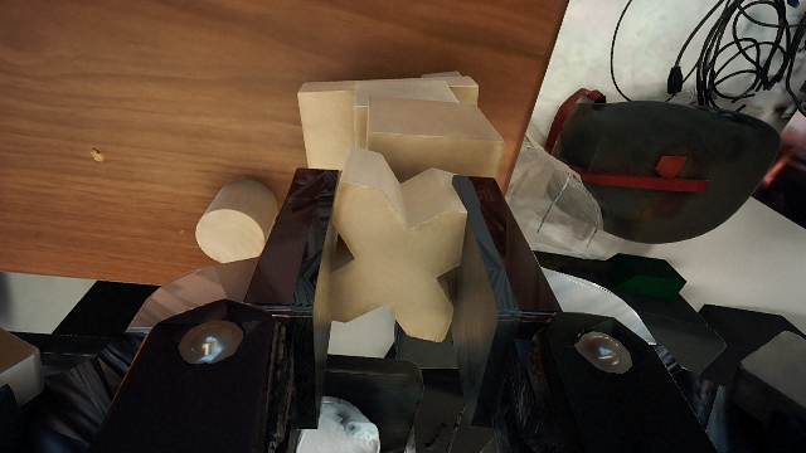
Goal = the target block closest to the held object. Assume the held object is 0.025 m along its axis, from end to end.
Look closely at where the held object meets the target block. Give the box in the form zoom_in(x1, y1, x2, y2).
zoom_in(180, 53, 580, 453)
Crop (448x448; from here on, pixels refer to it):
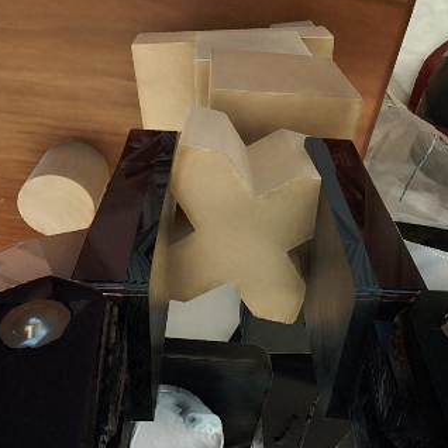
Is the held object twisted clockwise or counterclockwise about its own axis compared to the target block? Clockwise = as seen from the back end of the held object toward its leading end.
Clockwise
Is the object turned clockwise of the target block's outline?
Yes.
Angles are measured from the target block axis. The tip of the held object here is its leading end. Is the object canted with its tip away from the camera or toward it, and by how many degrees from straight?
Tip away from the camera, 9°
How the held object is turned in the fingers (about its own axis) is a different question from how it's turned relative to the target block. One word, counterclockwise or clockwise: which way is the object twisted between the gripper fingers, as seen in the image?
clockwise
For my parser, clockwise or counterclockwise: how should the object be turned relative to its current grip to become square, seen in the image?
counterclockwise
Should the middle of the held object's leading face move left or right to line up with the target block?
Right
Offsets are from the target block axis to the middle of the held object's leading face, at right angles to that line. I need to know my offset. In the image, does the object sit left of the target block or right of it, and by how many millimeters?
Left of it, 9 mm
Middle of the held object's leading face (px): (235, 180)
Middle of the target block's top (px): (279, 162)
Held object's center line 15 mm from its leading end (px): (238, 212)
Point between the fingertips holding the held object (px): (237, 185)
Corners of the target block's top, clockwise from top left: (209, 87), (366, 98), (337, 224), (202, 219)
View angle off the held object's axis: 21 degrees
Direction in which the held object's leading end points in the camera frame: [-0.06, -0.38, 0.92]
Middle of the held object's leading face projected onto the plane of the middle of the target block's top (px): (234, 166)
